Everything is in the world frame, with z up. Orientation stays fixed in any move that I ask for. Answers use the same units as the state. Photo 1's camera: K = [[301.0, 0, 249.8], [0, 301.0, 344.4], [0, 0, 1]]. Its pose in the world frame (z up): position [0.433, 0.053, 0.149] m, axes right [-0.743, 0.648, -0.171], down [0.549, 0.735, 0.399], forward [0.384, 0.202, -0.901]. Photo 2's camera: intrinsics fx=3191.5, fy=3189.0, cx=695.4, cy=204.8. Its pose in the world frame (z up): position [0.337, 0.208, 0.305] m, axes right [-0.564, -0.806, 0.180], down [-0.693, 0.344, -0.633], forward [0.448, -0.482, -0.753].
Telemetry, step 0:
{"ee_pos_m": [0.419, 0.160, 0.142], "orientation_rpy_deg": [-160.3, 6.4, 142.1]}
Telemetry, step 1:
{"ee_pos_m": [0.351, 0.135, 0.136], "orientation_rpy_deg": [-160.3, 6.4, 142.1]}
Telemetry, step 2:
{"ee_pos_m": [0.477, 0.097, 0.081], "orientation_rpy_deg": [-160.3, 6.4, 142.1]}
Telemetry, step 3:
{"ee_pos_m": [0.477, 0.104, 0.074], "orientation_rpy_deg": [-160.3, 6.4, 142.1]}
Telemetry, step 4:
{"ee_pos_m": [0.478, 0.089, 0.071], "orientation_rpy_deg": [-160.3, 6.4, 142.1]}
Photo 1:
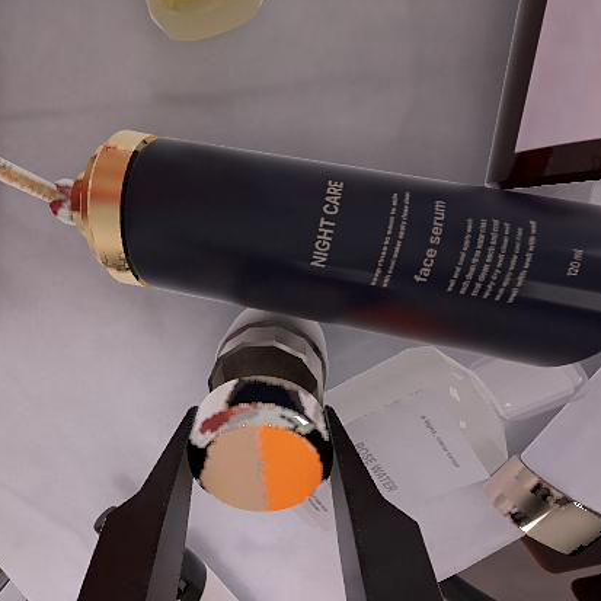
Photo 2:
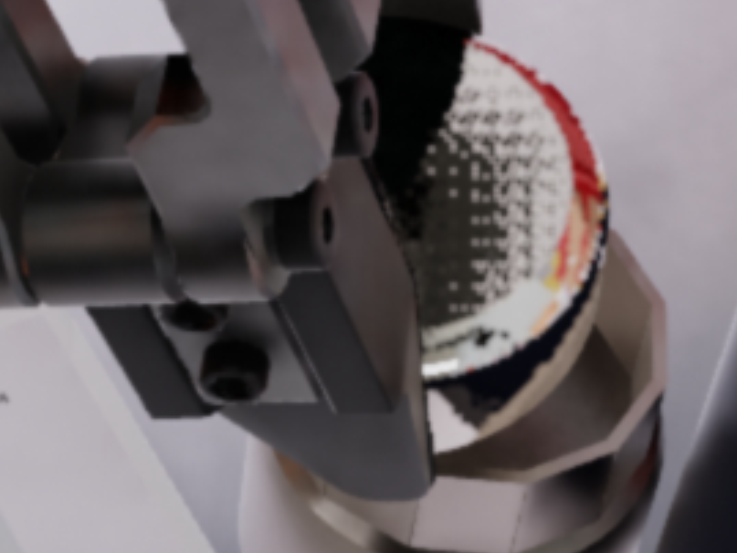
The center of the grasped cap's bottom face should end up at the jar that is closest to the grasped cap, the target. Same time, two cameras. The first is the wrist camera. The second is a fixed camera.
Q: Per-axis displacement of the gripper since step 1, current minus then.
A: [0.127, -0.046, -0.065]
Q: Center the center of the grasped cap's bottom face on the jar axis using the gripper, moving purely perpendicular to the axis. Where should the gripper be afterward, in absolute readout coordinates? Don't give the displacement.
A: [0.471, 0.082, 0.071]
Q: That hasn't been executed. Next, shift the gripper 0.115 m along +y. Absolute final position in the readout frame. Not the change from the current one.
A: [0.478, 0.204, 0.071]
